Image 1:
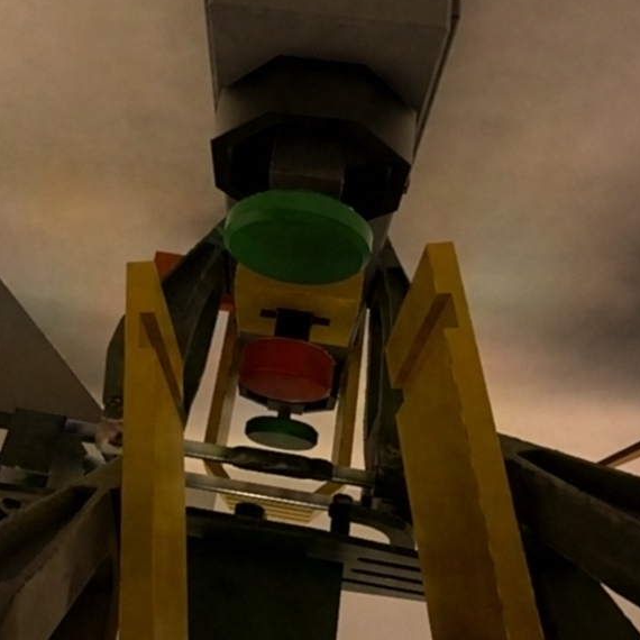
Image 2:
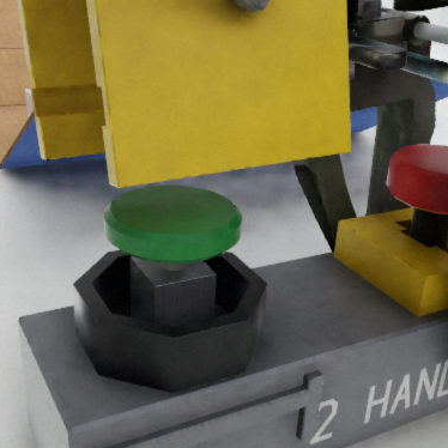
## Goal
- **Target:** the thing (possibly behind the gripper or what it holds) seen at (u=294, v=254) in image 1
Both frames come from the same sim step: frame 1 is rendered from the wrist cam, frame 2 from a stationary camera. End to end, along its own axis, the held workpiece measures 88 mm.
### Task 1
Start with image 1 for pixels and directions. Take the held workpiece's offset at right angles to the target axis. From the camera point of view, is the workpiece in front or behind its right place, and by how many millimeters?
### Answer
Behind, 2 mm

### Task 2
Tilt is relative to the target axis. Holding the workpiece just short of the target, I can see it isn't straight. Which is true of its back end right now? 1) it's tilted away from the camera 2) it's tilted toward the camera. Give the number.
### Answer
2

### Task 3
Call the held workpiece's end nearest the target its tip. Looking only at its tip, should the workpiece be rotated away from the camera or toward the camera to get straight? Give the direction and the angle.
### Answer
Toward the camera, 2°

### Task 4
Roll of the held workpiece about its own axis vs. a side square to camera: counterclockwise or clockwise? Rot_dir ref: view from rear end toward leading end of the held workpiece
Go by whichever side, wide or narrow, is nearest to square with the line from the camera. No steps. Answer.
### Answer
Clockwise

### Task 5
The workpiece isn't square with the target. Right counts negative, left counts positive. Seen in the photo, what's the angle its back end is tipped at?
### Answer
-13°

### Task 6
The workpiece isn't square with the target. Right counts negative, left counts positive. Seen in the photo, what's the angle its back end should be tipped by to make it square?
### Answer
13°
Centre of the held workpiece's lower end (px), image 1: x=286, y=310
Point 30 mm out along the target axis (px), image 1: x=273, y=387
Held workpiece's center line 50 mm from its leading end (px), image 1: x=310, y=565
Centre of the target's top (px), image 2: x=174, y=207
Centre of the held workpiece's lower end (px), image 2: x=182, y=155
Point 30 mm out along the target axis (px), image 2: x=177, y=78
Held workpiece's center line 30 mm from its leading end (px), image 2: x=168, y=15
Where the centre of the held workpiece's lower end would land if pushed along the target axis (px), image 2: x=180, y=206
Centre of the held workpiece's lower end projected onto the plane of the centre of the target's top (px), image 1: x=294, y=258

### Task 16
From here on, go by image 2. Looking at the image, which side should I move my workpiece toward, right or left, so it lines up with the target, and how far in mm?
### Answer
Left, 2 mm

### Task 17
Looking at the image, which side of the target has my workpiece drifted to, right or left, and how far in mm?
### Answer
Right, 2 mm
